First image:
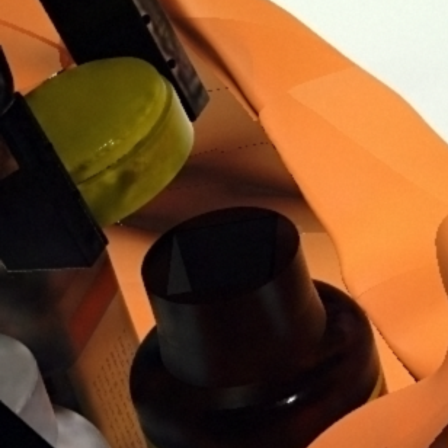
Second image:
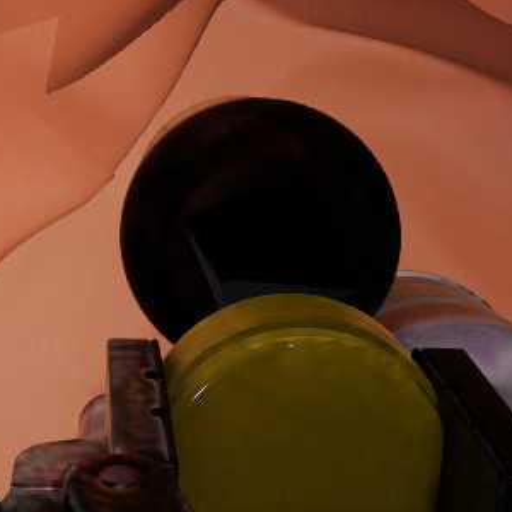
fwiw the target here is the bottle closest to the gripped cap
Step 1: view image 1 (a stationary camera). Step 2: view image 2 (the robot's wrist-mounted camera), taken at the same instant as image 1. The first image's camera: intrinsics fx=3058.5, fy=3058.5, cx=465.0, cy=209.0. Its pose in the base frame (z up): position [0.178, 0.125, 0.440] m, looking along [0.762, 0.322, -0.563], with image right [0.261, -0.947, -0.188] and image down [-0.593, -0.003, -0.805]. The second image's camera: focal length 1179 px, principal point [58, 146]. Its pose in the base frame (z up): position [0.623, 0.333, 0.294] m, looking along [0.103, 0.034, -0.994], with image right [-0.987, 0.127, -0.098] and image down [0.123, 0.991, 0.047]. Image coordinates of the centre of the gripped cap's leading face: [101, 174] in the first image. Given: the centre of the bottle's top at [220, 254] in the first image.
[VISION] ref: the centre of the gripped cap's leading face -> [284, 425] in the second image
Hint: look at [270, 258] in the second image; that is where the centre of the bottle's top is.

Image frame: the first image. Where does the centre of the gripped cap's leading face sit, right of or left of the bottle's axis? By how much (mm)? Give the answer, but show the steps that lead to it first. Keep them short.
Leading end at [101, 174], bottle at [220, 254]
Gap along the axis ≈ 17.6 mm
Pushed straight on, it lands at [124, 247]
Its miss has a component of 89.8 px left
Scale that way ≈ 5.15 px/mm
Offset = 89.8 / 5.15 = 17.4 mm
Answer: 17.4 mm left
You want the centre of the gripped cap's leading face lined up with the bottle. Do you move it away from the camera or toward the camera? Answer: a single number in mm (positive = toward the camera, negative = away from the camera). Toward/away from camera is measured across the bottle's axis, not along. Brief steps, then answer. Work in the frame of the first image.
Leading end at [101, 174], bottle at [220, 254]
Gap along the axis ≈ 17.6 mm
Pushed straight on, it lands at [124, 247]
Its miss has a component of 34.9 px away from the camera
Scale that way ≈ 2.83 px/mm
Offset = 34.9 / 2.83 = 12.3 mm
Answer: +12.3
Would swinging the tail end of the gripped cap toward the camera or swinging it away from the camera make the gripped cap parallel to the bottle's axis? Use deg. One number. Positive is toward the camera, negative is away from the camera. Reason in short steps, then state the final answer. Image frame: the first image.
Leading end at [101, 174]
10 mm back along its center line: [77, 134]
If it were straight, that would be at [87, 131]
The difference has a component of 1.6 px away from the camera
At about 2.7 px/mm, that's 1.6 / 2.7 = 0.6 mm
Its tail end leans asin(0.6 / 10) = 3° that way, so its leading end points toward the camera
Answer: +3
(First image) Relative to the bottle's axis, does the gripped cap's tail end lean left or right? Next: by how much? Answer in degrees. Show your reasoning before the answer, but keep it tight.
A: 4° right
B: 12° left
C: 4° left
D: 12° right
Leading end at [101, 174]
10 mm back along its center line: [77, 134]
If it were straight, that would be at [87, 131]
The difference has a component of 11.0 px left
At about 5.26 px/mm, that's 11.0 / 5.26 = 2.1 mm
Its tail end leans asin(2.1 / 10) = 12° that way, so its leading end points right
Answer: B
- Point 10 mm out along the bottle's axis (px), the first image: [207, 213]
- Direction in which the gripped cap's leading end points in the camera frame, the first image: [0.40, 0.76, 0.52]
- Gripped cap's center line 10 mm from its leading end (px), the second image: [296, 461]
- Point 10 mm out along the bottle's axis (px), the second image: [276, 267]
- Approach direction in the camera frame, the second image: [0.10, -0.05, 0.99]
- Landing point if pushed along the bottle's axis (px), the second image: [273, 393]
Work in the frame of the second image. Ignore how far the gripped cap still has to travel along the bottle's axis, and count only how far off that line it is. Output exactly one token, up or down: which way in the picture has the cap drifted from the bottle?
down
